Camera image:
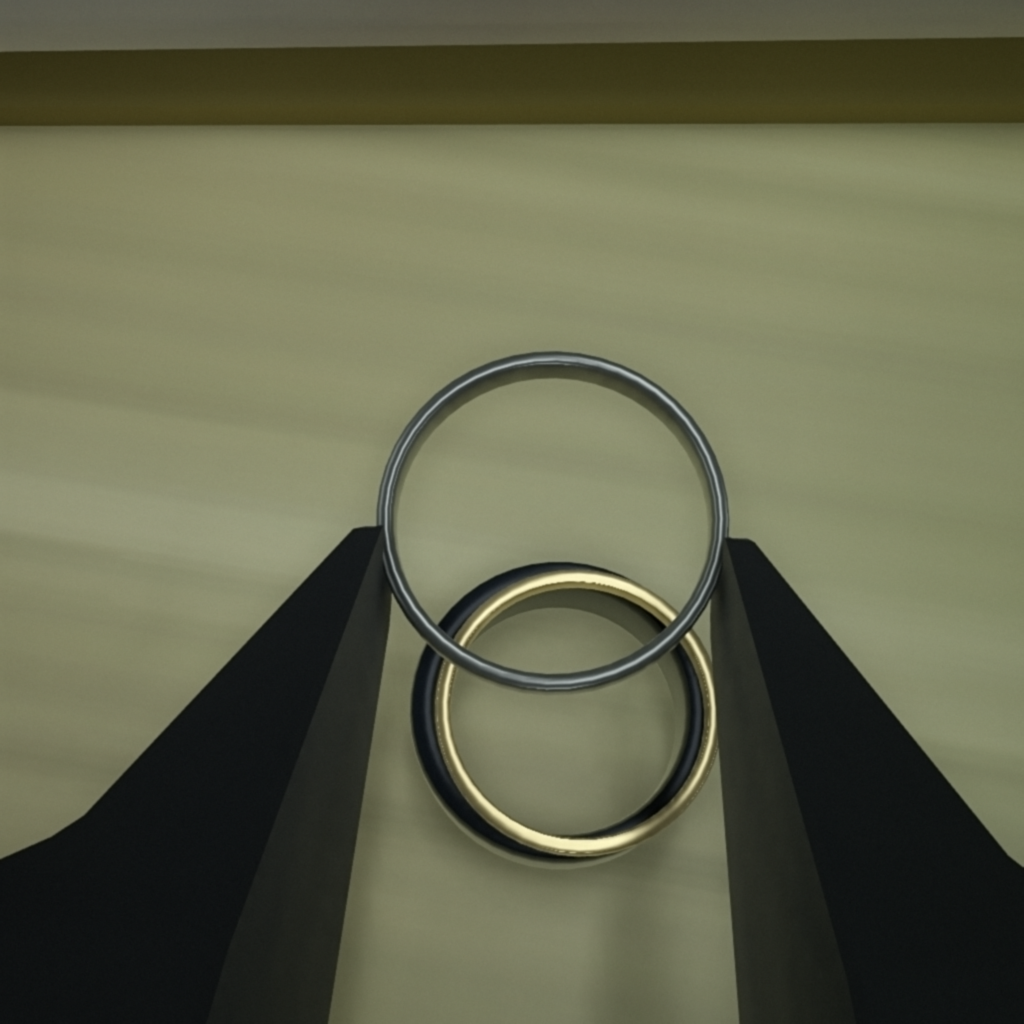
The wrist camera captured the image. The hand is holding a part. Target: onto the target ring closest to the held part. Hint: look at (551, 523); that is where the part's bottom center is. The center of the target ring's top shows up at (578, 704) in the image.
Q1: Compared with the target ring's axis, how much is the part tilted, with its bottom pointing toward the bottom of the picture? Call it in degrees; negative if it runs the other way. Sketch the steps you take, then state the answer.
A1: Bottom at (551, 523)
10 mm back along its center line: (552, 474)
If it were straight, that would be at (557, 457)
The difference has a component of 16.8 px toward the bottom of the picture
At about 17.42 px/mm, that's 16.8 / 17.42 = 1.0 mm
Its top leans asin(1.0 / 10) = 6° that way, so its bottom points toward the top of the picture
So: -6

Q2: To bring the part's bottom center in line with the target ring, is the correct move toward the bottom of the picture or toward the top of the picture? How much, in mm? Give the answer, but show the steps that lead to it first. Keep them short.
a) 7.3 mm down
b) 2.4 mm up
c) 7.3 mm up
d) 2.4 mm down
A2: Bottom at (551, 523), target ring at (578, 704)
Gap along the axis ≈ 18.5 mm
Pushed straight on, it lands at (544, 609)
Its miss has a component of 95.1 px toward the top of the picture
Scale that way ≈ 13.0 px/mm
Offset = 95.1 / 13.0 = 7.3 mm
So: a
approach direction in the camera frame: [0.00, 0.36, 0.93]
